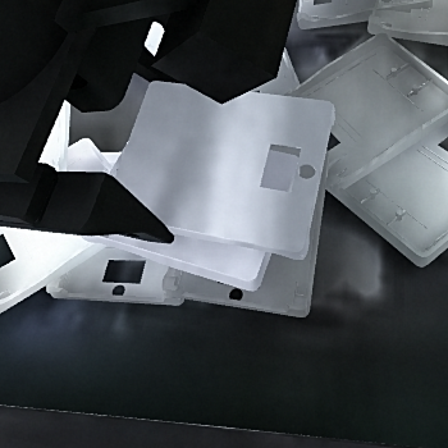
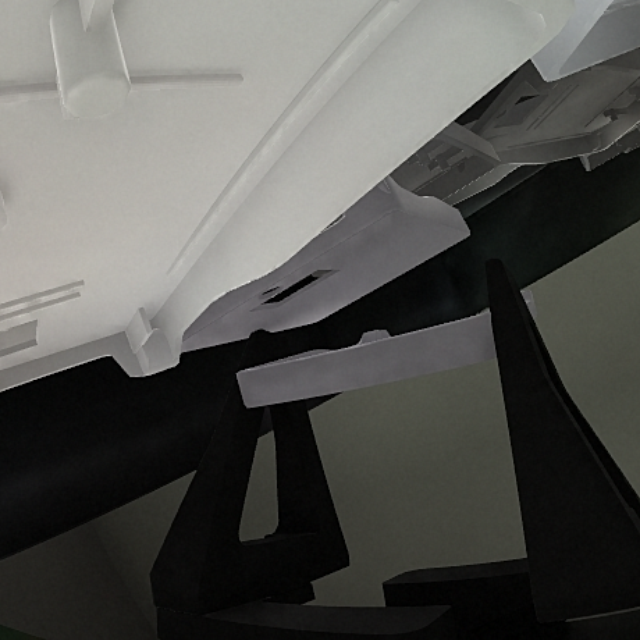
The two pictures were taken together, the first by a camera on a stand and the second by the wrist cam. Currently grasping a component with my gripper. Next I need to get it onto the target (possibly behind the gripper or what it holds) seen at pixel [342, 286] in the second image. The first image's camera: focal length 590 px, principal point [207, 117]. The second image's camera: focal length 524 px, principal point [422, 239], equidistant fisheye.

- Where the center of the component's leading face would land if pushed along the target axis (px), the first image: [227, 189]
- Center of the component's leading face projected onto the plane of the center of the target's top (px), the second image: [380, 274]
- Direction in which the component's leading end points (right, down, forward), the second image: [-0.26, -0.96, 0.12]

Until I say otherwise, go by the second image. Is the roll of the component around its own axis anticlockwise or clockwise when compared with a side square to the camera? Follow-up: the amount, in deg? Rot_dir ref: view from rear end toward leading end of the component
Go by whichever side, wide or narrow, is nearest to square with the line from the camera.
Anticlockwise, 21°
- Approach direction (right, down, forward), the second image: [-0.47, -0.87, 0.16]

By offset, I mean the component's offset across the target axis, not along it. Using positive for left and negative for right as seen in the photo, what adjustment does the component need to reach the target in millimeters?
+11.5 mm
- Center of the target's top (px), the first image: [189, 192]
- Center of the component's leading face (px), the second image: [407, 325]
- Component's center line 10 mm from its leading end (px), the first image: [217, 157]
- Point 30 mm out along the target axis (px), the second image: [392, 383]
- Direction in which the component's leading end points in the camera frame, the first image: [0.24, 0.48, 0.84]

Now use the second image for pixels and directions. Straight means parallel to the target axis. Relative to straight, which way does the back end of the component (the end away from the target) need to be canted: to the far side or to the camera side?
Camera side
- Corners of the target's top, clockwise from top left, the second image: [153, 359], [399, 207], [474, 233], [315, 323]

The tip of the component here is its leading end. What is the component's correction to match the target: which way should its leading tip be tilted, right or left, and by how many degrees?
Left, 13 degrees

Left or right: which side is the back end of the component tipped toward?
Left
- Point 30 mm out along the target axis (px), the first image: [177, 152]
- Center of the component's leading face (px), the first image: [222, 166]

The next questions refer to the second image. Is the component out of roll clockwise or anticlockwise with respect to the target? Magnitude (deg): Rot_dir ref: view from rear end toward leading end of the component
Anticlockwise, 3°

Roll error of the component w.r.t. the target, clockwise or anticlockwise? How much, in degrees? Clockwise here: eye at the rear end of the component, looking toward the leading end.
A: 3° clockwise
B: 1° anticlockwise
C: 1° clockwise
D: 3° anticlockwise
D
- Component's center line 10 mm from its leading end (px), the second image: [415, 357]

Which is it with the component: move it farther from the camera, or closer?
Move it closer to the camera, 13.5 mm.

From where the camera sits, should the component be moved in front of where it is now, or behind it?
in front

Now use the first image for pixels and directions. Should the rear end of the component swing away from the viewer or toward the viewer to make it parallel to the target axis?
Away

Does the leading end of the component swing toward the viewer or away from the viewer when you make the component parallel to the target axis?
Toward
